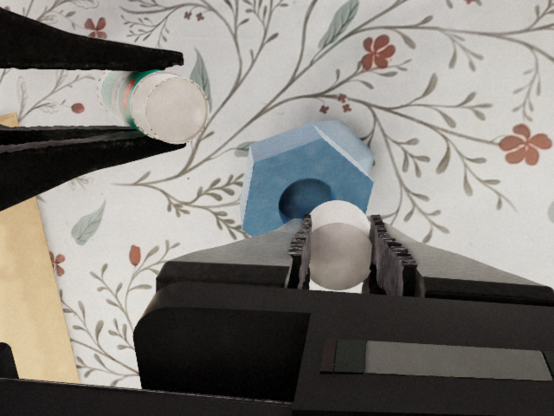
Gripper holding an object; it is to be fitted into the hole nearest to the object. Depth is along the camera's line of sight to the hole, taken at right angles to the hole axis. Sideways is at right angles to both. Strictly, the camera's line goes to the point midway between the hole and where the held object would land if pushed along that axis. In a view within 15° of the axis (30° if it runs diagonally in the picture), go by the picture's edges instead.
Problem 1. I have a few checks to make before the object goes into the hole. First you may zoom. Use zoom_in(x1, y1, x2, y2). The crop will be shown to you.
zoom_in(250, 130, 400, 280)
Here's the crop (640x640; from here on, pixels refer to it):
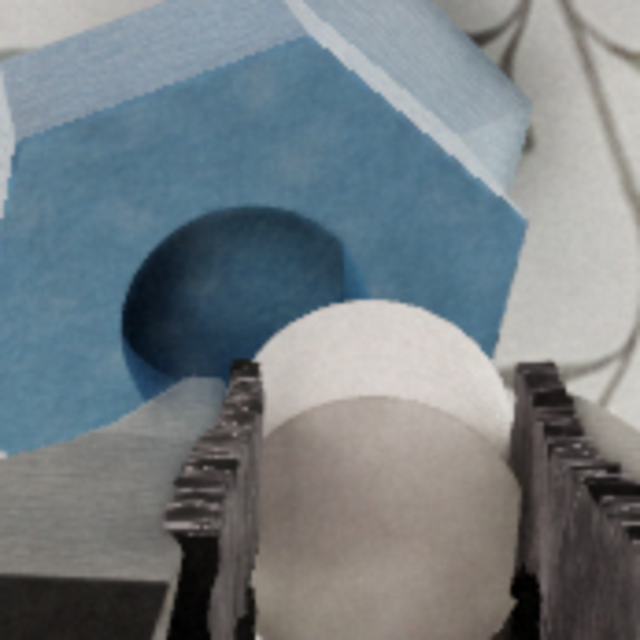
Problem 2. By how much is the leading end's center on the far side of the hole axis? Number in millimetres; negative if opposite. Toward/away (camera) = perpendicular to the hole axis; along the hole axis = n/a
0.0
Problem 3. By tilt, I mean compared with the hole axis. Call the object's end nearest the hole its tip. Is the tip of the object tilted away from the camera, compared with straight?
Yes
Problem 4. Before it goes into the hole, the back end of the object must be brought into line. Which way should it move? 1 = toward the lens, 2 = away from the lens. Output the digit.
2
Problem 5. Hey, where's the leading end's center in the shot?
(370, 434)
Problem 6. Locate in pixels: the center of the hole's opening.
(246, 326)
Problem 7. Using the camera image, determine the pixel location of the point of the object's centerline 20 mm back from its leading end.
(373, 541)
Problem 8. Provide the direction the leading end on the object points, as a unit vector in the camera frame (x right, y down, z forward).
[0.09, -0.30, 0.95]
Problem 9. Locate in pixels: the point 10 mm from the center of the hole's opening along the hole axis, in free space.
(265, 370)
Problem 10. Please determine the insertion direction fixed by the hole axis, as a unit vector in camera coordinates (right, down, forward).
[-0.09, -0.35, 0.93]
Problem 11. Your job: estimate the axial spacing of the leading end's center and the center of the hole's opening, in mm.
28.3 mm
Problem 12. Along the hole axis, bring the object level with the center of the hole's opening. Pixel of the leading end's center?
(303, 299)
